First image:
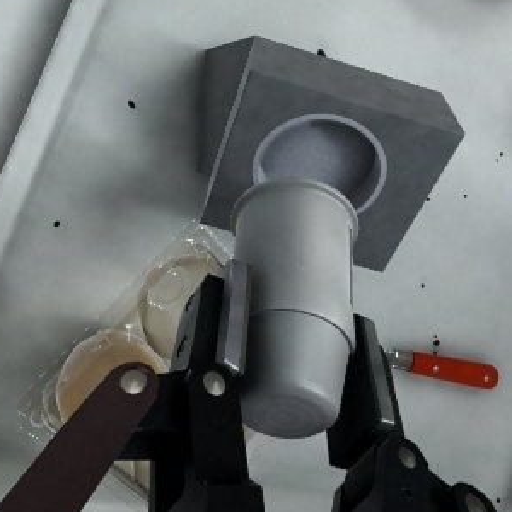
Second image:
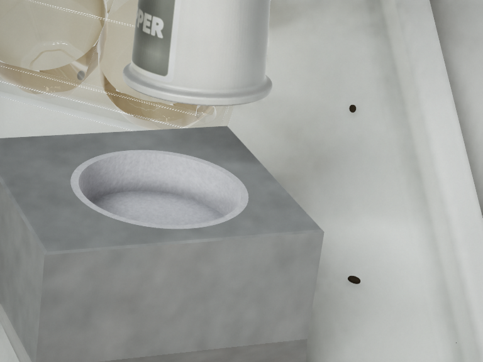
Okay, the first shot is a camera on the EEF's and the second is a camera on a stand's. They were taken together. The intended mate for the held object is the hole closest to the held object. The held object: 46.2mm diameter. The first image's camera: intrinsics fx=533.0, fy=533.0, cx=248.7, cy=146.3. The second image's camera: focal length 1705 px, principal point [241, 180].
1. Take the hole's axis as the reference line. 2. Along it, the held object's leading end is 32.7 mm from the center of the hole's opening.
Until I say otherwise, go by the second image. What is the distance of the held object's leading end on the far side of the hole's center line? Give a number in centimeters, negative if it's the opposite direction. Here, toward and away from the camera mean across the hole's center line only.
0.74
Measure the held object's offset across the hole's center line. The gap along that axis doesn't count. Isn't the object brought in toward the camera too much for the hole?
No
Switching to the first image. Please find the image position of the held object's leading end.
[293, 223]
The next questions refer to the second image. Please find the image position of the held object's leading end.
[197, 85]
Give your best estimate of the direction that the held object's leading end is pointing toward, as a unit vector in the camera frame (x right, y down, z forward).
[-0.09, 0.94, 0.33]
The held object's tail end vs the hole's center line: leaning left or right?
Left
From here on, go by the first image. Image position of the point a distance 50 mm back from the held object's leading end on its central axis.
[287, 345]
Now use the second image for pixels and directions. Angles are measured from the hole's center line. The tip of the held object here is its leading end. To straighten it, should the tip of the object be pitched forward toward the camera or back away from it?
The tip should be pitched back away from the camera.
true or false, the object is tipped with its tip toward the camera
true
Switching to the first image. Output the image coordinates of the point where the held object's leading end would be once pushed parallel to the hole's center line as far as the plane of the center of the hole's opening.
[292, 173]
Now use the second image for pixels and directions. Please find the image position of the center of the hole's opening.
[159, 187]
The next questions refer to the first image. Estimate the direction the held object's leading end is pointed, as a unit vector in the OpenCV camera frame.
[0.11, -0.59, 0.80]
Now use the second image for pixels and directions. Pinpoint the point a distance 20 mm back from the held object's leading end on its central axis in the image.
[202, 21]
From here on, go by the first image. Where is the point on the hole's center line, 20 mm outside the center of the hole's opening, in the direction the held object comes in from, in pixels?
[321, 202]
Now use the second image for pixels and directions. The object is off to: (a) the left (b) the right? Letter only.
b
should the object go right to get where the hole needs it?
no
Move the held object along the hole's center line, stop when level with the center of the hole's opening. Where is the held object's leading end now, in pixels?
[185, 180]
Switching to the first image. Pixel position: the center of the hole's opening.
[318, 173]
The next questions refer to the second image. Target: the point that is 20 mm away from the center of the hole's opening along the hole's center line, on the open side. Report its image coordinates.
[166, 129]
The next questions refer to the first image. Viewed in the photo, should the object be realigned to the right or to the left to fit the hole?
Right
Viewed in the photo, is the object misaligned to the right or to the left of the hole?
Left
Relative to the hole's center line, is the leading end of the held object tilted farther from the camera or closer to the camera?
Closer
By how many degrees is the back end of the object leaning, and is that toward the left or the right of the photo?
3°, toward the left.
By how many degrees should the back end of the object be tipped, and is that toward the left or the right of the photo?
3°, toward the right.
